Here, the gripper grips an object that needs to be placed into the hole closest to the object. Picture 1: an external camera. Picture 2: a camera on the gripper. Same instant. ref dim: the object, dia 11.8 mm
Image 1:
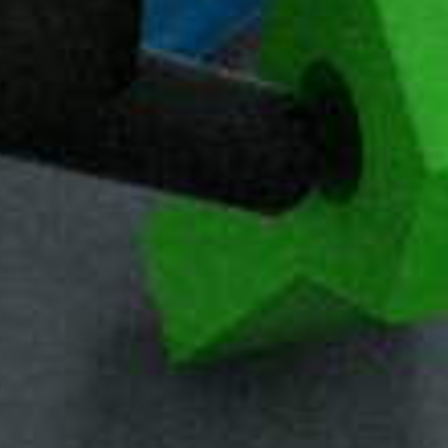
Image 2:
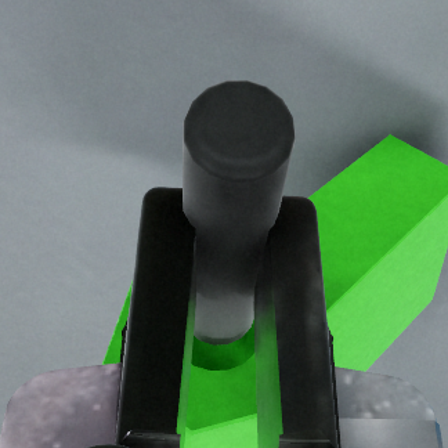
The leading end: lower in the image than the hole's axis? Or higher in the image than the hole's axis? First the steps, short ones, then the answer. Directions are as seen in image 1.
Leading end at (294, 157), hole at (328, 132)
Gap along the axis ≈ 3.3 mm
Pushed straight in, it lands at (325, 151)
Its miss has a component of 18.8 px down in the image
Scale that way ≈ 10.63 px/mm
Offset = 18.8 / 10.63 = 1.8 mm
Answer: Lower
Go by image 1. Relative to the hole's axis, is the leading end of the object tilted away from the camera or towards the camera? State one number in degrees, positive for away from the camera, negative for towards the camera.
15
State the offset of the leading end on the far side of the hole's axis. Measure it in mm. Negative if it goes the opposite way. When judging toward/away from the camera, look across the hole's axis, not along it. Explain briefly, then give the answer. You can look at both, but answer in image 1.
Image 1: leading end at (294, 157), hole at (328, 132)
Image 2: leading end at (218, 312), hole at (216, 336)
Let g be the gap along the axis, d the offset away from image 1's camera, and s the offset downward in image 1
s ≈ 1.8 mm
In image 1 it looks 3.6 mm out along the axis: 0.91 g + 0.42 d = 3.6
In image 2 it looks 0.0 mm across the axis (right is positive): 0.79 d - 0.61 s = 0.0
Solving: g = 3.3 mm, d = 1.4 mm
Answer: 1.4
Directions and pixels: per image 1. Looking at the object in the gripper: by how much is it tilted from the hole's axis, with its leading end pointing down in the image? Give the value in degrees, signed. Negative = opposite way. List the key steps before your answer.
Leading end at (294, 157)
10 mm back along its center line: (207, 135)
If it were straight, that would be at (195, 175)
The difference has a component of 37.2 px up in the image
At about 11.07 px/mm, that's 37.2 / 11.07 = 3.4 mm
Its back end leans asin(3.4 / 10) = 20° that way, so its leading end points down in the image
Answer: 20
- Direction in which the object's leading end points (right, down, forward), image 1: [0.77, 0.13, 0.62]
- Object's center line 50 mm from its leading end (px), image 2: (232, 191)
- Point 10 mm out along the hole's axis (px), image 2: (219, 295)
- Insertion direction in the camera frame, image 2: [-0.11, 0.76, 0.65]
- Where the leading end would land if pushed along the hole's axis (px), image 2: (217, 326)
